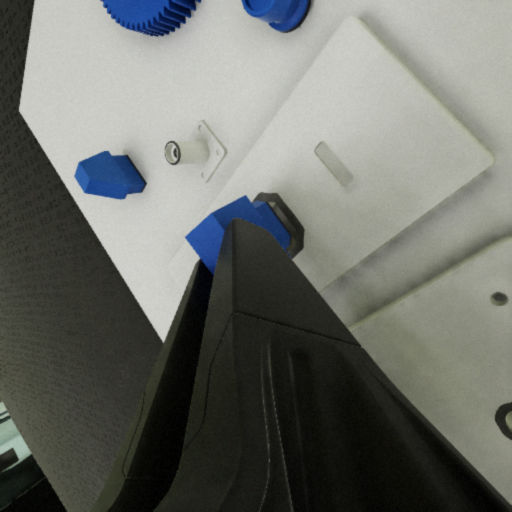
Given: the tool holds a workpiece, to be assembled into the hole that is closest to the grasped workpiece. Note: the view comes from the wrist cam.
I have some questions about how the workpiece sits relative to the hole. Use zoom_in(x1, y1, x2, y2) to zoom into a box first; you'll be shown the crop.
zoom_in(210, 160, 330, 280)
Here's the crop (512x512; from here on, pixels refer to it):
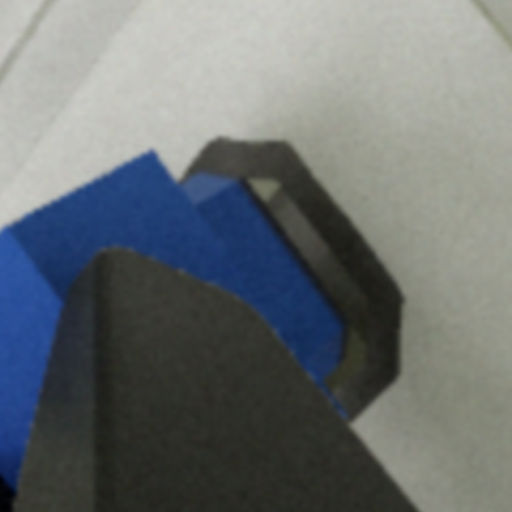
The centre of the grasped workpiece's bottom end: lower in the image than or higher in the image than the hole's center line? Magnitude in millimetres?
Higher, 0.8 mm
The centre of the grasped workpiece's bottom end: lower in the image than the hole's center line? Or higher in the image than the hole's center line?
Higher
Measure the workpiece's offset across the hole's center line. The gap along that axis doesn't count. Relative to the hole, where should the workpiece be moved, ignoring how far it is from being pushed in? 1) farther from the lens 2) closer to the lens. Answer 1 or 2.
1
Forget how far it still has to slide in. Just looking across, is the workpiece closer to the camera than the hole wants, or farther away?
closer
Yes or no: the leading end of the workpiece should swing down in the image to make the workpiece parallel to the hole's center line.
Yes
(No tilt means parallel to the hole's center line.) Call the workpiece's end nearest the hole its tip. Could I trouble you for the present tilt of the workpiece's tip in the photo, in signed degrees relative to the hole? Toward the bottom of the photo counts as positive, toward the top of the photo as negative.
-10°
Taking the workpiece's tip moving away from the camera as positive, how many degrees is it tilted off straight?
4°
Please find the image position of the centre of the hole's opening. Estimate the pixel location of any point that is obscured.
(283, 279)
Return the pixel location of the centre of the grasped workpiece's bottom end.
(259, 276)
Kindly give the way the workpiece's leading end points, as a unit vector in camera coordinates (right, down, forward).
[0.48, -0.40, 0.78]
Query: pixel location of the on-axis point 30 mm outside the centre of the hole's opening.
(12, 368)
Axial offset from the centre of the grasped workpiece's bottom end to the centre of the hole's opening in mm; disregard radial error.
7.5 mm
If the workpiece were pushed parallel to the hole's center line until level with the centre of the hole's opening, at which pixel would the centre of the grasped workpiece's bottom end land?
(315, 258)
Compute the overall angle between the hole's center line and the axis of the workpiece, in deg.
11 degrees
